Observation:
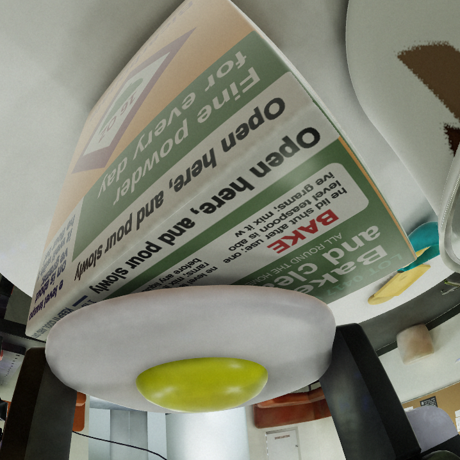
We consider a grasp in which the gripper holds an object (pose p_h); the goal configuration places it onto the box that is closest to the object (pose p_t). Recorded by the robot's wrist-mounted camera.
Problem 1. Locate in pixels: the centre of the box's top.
(192, 315)

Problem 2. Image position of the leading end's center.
(200, 364)

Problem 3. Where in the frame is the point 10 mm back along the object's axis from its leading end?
(203, 402)

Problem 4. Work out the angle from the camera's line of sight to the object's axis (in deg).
67 degrees

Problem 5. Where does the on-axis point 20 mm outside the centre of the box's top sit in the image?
(198, 407)

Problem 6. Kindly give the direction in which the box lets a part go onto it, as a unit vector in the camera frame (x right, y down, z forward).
[-0.05, -0.79, 0.61]

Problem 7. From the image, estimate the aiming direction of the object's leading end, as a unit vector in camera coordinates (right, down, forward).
[-0.05, -0.68, 0.73]

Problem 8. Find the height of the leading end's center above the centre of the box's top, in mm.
8 mm

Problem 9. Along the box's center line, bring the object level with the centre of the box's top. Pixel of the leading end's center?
(198, 335)

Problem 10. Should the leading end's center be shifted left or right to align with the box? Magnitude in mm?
left, 1 mm

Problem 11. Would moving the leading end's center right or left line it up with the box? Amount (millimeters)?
left, 1 mm

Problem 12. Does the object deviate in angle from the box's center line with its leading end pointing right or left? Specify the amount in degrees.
left, 1 degree

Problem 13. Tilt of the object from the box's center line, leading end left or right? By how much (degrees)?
left, 1 degree

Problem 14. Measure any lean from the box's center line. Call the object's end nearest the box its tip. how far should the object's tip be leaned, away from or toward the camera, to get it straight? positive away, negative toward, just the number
-9°

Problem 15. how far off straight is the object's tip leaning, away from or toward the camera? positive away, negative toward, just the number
+9°

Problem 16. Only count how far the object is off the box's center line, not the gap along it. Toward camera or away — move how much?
13 mm toward the camera.

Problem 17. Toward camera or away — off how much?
13 mm away from the camera.
